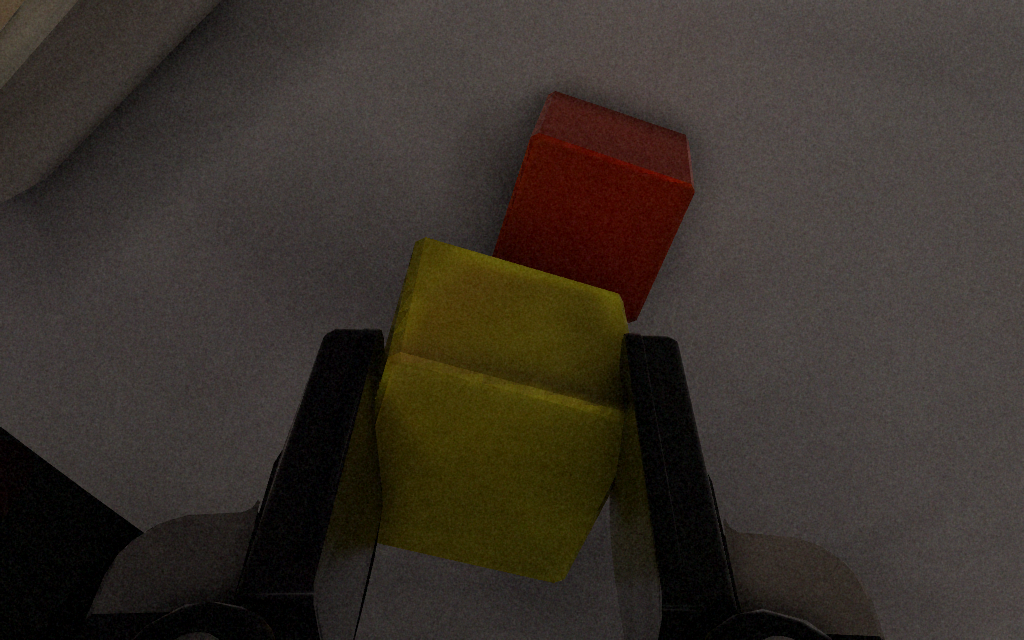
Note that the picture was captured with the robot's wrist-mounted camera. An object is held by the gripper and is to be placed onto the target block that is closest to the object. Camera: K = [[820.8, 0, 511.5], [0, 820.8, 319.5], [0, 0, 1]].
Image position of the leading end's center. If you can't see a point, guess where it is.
(492, 347)
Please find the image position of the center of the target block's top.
(586, 234)
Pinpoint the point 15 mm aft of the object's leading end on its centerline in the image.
(489, 413)
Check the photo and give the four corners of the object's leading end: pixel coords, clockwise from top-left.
(418, 232), (627, 293), (554, 444), (369, 397)
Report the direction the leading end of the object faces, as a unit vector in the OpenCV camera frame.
[0.01, -0.55, 0.83]
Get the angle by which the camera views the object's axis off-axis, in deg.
35.5
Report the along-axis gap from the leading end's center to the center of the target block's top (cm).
3.21
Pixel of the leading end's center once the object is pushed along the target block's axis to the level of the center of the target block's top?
(522, 253)
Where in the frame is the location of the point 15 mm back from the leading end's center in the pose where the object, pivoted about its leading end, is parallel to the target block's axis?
(473, 407)
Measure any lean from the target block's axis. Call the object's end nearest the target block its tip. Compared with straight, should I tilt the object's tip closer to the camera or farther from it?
Farther from the camera.
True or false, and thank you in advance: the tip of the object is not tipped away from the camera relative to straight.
True
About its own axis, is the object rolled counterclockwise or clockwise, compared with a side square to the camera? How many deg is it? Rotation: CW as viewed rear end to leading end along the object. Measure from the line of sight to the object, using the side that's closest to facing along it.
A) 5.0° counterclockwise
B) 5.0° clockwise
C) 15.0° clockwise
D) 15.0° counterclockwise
C
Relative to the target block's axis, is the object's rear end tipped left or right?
right
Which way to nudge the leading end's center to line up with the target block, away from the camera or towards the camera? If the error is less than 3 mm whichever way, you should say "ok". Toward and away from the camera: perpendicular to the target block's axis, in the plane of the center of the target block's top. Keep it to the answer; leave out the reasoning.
towards
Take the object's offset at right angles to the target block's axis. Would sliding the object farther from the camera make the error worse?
Yes
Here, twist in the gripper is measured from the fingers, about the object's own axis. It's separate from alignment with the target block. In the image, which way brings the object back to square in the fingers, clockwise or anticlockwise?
anticlockwise
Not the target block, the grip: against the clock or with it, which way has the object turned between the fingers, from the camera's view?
with
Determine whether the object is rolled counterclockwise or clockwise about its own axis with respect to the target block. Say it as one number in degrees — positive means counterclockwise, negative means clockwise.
-2.0
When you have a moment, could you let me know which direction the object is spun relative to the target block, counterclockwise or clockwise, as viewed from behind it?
Clockwise
